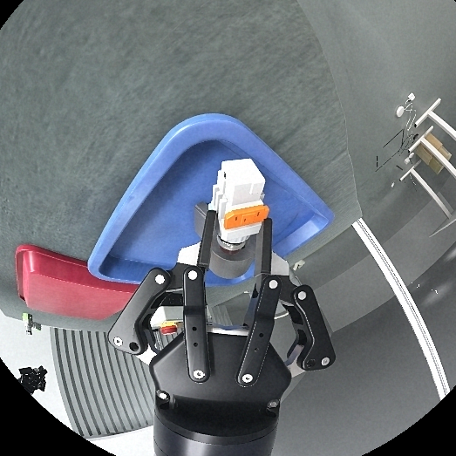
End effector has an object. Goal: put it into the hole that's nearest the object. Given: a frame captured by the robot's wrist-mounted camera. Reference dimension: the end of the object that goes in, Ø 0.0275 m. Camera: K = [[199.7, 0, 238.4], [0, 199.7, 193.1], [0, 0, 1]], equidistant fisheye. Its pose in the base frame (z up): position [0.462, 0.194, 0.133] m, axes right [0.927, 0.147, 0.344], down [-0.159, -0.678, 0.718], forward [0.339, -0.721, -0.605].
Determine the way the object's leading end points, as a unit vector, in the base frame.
[0.00, -1.00, 0.04]

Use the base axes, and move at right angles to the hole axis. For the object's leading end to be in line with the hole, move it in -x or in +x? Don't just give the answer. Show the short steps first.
Move right ≈ 1.7 mm, along [0.86, 0.00, 0.52]
Move away from the camera ≈ 10.2 mm, along [0.52, 0.00, -0.86]
x: 1.7 × 0.86 + 10.2 × 0.52 = 6.8 mm
So: +x

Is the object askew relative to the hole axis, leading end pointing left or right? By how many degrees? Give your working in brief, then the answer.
Leading end at (230, 244)
50 mm back along its center line: (237, 206)
If it were straight, that would be at (238, 208)
The difference has a component of 1.5 px left
At about 1.49 px/mm, that's 1.5 / 1.49 = 1.0 mm
Its rear end leans asin(1.0 / 50) = 1° that way, so its leading end points right
So: Right, 1 deg

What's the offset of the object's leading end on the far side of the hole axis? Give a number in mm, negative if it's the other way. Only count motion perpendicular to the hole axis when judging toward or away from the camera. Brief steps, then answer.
Leading end at (230, 244), hole at (234, 236)
Gap along the axis ≈ 1.7 mm
Pushed straight in, it lands at (230, 245)
Its miss has a component of 9.8 px toward the camera
Scale that way ≈ 0.96 px/mm
Offset = 9.8 / 0.96 = 10.2 mm
So: -10.2

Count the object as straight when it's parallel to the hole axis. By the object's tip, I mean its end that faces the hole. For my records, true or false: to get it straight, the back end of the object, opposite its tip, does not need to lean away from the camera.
True

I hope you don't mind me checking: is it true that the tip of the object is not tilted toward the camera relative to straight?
No

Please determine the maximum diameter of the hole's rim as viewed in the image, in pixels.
32 px

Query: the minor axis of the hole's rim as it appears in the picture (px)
27 px

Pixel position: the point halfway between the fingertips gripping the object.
(238, 218)

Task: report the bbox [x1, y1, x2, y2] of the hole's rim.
[218, 222, 250, 250]

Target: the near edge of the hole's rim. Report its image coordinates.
(230, 250)

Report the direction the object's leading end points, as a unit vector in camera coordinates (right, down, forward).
[-0.13, 0.71, 0.69]

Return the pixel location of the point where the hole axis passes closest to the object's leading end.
(234, 235)
